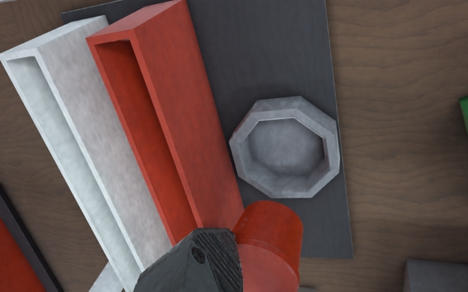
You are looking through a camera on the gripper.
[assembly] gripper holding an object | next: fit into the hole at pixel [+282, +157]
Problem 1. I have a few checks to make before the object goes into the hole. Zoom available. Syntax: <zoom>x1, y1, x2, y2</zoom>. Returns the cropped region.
<zoom>150, 42, 400, 292</zoom>
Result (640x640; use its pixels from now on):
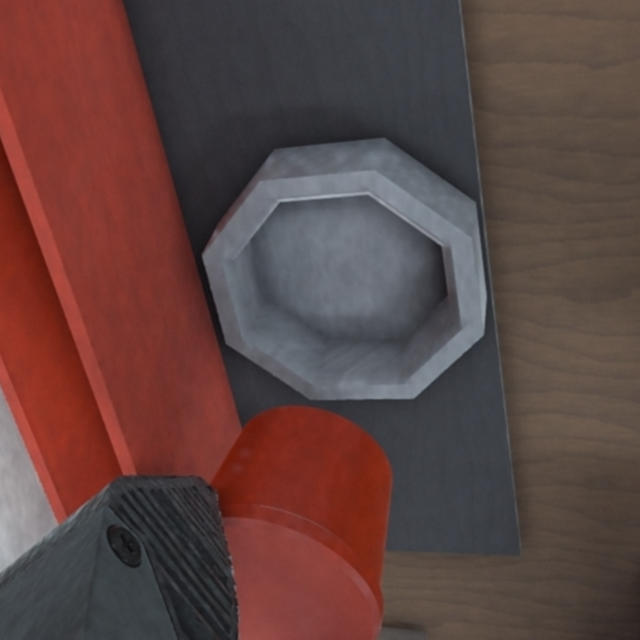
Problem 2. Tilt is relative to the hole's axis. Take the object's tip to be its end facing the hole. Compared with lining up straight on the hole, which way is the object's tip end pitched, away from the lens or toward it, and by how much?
Toward the lens, 3.2°
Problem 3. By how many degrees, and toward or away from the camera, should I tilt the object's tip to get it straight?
3.2 degrees, away from the camera.
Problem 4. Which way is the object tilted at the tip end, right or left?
Right
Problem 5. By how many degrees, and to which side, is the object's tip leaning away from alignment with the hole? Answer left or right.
3.0 degrees, right
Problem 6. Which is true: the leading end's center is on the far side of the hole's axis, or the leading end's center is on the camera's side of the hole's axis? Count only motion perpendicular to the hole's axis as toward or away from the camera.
Far side
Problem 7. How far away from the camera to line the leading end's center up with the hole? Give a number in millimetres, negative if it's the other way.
-29.5
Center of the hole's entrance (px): (340, 295)
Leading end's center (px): (313, 464)
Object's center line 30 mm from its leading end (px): (273, 583)
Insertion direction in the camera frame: [0.26, -0.53, 0.81]
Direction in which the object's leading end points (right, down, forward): [0.32, -0.56, 0.77]
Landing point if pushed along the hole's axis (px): (328, 407)
